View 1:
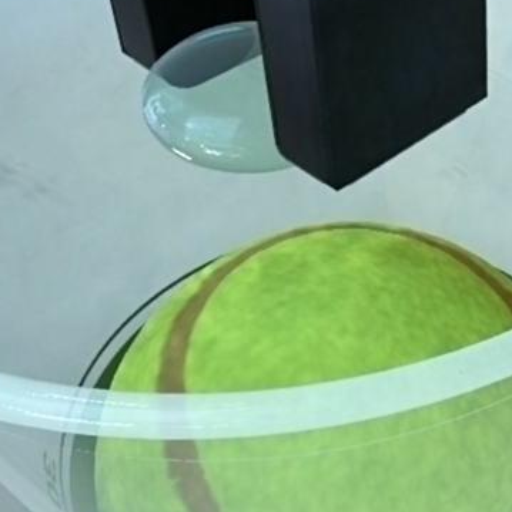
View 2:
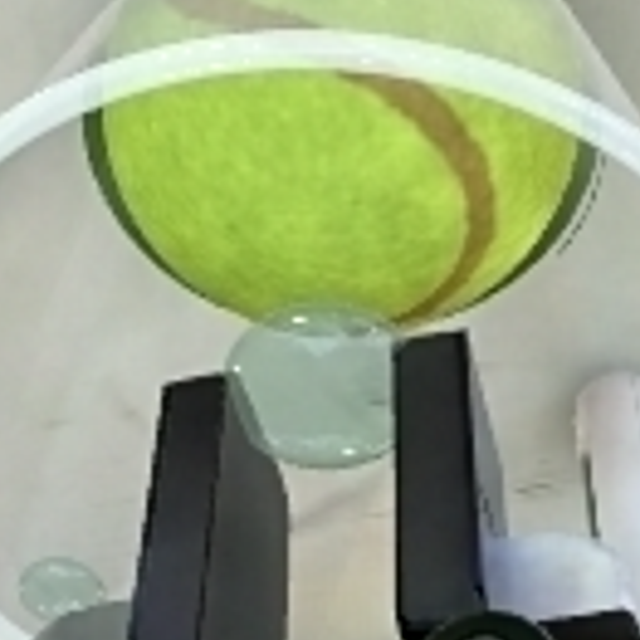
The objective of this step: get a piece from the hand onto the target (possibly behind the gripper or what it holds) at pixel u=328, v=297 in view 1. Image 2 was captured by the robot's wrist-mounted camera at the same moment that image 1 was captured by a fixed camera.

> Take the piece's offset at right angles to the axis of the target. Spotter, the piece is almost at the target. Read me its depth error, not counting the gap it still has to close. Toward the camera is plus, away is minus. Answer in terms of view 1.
+1.3 mm
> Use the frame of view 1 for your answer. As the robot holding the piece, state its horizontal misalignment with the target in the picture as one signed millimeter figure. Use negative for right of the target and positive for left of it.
+3.7 mm
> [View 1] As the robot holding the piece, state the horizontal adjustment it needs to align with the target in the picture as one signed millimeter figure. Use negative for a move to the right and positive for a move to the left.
-3.7 mm
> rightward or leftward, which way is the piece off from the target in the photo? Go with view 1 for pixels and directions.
leftward
